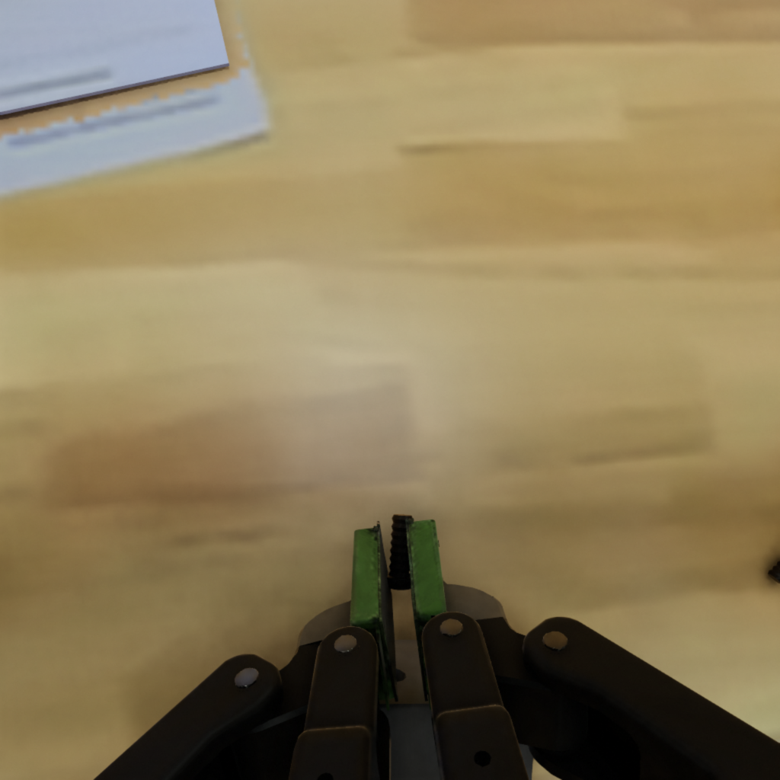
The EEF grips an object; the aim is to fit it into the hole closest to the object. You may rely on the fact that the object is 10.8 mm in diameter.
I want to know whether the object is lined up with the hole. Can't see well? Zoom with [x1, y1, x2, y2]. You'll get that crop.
[260, 490, 500, 730]
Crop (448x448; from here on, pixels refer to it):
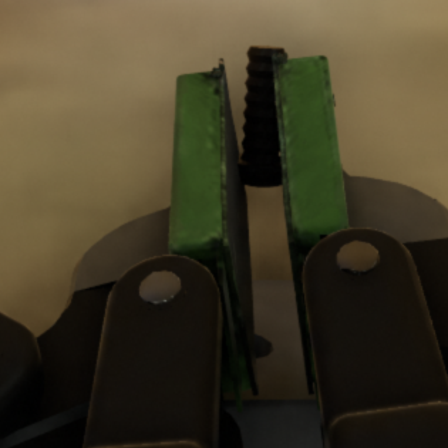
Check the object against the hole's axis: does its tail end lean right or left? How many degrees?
left, 3 deg
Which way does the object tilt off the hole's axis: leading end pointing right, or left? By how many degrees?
right, 3 deg
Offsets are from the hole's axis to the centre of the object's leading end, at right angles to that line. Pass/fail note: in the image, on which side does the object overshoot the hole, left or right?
Right
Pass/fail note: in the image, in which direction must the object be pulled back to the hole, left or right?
Left
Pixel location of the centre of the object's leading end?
(259, 184)
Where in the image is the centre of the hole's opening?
(228, 342)
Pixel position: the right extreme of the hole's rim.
(274, 348)
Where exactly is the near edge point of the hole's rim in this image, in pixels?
(226, 358)
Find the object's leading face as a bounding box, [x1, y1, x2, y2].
[227, 178, 291, 191]
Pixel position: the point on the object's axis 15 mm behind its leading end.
(265, 78)
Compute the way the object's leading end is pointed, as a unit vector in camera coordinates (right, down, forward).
[-0.06, 0.99, -0.14]
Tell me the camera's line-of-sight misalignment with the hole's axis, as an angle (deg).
72 deg
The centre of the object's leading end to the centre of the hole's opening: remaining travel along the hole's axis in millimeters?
21.8 mm
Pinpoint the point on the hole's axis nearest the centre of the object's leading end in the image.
(246, 183)
